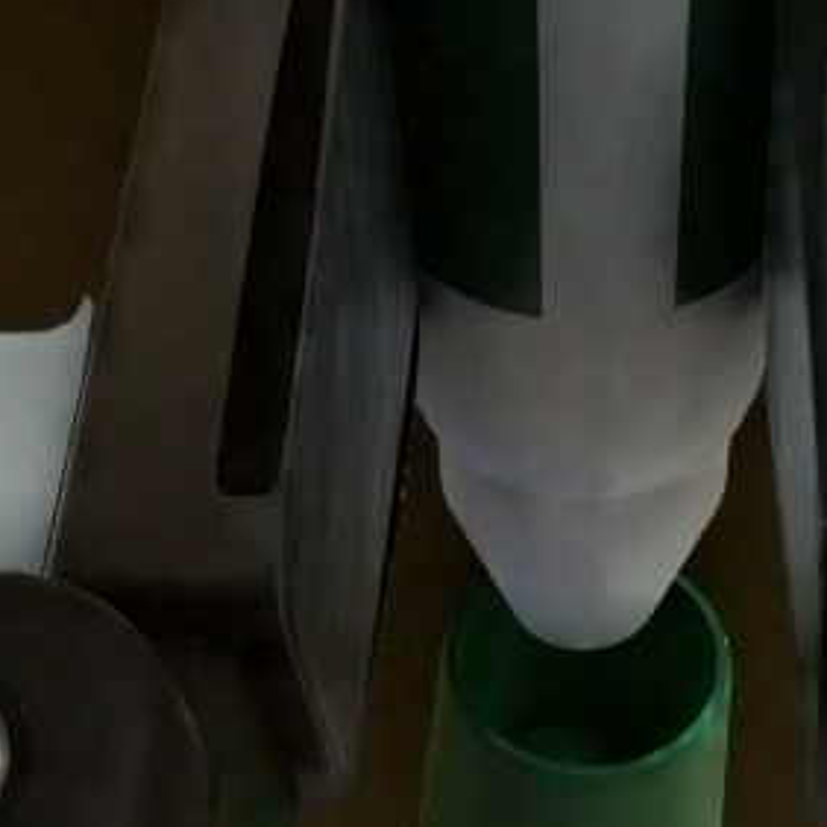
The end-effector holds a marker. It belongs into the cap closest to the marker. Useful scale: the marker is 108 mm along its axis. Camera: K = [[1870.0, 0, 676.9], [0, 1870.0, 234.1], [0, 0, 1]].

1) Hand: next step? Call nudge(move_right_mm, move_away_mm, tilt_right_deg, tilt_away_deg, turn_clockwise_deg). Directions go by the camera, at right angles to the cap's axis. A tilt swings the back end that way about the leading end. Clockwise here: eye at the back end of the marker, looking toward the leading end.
nudge(0.6, -0.1, 3, 0, 0)
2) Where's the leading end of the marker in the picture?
x=583, y=588
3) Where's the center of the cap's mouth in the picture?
x=588, y=652
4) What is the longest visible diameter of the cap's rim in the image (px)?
262
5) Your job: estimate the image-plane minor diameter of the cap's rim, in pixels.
215
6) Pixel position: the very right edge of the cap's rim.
x=719, y=664
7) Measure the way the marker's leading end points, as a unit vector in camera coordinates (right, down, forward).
[-0.04, 0.76, 0.65]
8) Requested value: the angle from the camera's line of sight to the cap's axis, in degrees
37
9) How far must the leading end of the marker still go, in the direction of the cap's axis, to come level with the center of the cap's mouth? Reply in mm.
5.4 mm
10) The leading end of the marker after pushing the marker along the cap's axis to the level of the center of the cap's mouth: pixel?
x=577, y=649
